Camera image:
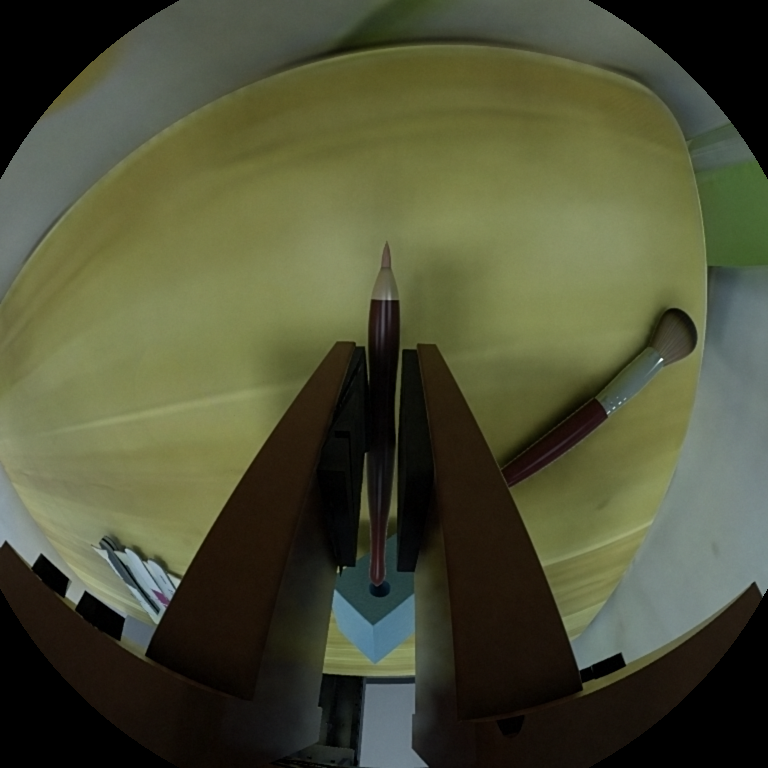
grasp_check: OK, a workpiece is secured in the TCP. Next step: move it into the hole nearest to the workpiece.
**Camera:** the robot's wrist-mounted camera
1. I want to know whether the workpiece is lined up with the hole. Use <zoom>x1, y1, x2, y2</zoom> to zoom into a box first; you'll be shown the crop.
<zoom>320, 530, 450, 660</zoom>
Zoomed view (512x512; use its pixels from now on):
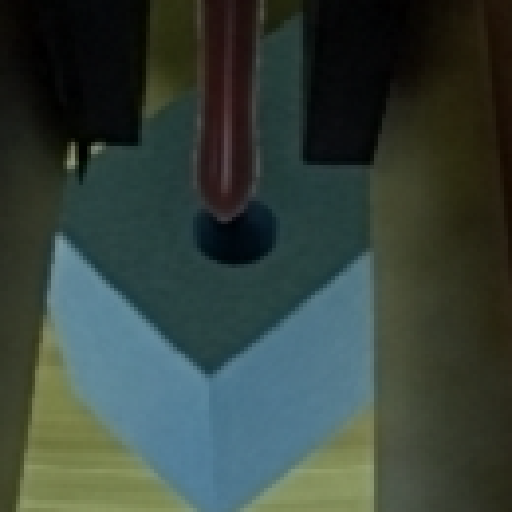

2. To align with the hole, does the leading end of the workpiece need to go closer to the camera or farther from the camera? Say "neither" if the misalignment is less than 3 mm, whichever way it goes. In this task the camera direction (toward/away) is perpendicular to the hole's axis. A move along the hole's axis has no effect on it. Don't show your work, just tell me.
farther

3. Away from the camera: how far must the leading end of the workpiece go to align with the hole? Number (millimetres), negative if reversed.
+9

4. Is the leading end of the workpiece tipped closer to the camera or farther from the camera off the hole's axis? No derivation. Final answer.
closer

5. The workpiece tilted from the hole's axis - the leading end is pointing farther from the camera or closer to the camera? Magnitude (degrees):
closer, 3°

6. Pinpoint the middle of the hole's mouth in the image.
[235, 230]

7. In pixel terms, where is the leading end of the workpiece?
[224, 219]

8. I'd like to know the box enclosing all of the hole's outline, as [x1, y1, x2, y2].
[191, 195, 278, 265]

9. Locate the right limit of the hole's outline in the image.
[279, 229]

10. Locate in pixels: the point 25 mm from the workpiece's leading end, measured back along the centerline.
[228, 54]

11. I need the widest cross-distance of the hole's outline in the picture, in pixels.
88 px

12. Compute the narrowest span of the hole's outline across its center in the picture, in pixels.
70 px

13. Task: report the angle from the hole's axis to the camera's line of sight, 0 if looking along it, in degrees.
30°

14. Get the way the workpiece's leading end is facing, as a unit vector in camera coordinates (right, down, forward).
[-0.03, 0.95, 0.31]

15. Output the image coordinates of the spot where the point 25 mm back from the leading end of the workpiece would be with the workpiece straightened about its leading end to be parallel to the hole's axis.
[222, 66]

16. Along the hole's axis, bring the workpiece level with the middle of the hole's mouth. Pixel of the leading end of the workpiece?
[226, 298]
